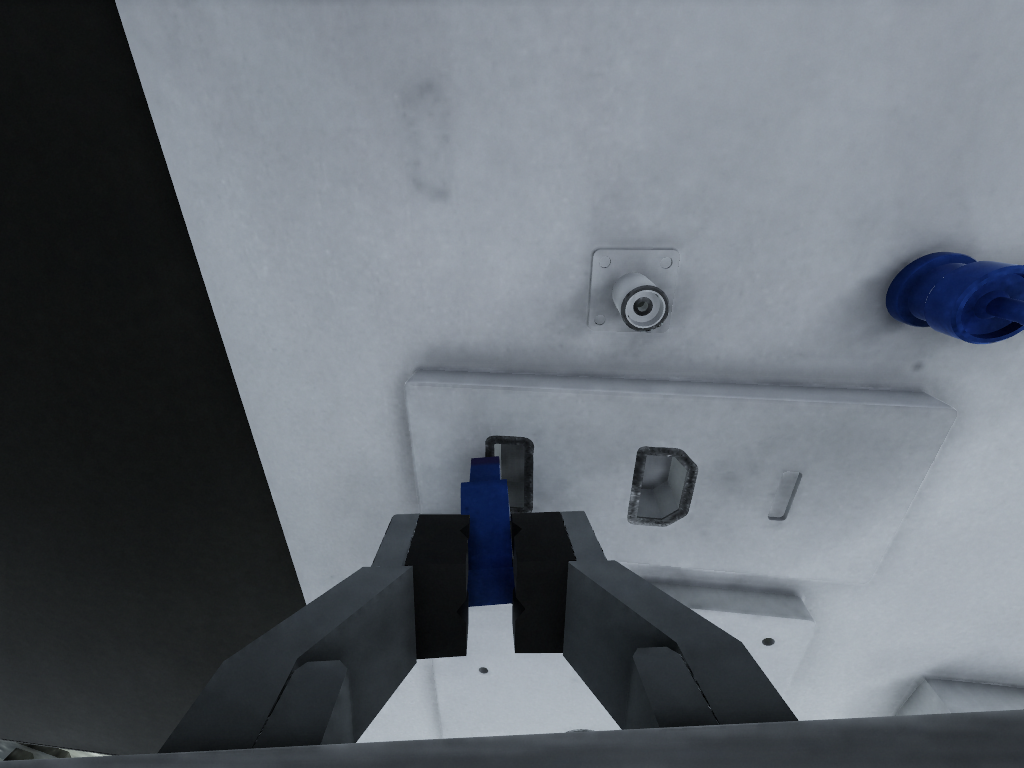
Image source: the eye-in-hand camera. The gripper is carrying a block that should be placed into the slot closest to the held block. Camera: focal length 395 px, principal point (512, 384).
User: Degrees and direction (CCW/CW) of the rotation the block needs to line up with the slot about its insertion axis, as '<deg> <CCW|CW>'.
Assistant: 3 CW

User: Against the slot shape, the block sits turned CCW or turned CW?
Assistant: CCW

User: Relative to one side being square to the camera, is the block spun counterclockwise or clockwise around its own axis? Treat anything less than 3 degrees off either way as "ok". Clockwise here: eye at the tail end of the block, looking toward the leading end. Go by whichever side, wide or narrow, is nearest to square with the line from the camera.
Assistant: counterclockwise

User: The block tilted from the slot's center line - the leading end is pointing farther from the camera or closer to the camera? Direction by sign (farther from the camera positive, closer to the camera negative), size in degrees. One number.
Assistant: 0

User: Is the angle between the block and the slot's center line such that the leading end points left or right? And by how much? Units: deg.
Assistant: 10 degrees left

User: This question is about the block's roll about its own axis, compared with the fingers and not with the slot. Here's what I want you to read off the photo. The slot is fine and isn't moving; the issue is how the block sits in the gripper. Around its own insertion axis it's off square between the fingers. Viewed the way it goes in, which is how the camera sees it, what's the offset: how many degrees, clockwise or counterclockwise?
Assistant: 6 degrees counterclockwise

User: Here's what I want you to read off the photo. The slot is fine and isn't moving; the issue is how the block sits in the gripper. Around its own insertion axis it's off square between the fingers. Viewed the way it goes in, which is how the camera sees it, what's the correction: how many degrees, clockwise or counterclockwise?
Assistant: 6 degrees clockwise
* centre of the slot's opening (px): (509, 477)
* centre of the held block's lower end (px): (488, 487)
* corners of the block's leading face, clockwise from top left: (470, 458), (499, 455), (505, 514), (479, 516)
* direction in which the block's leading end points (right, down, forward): [-0.06, -0.44, 0.90]
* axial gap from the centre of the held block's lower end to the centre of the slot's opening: 4.8 mm
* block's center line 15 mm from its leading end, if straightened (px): (476, 534)
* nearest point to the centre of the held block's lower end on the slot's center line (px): (506, 489)
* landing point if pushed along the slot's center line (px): (491, 475)
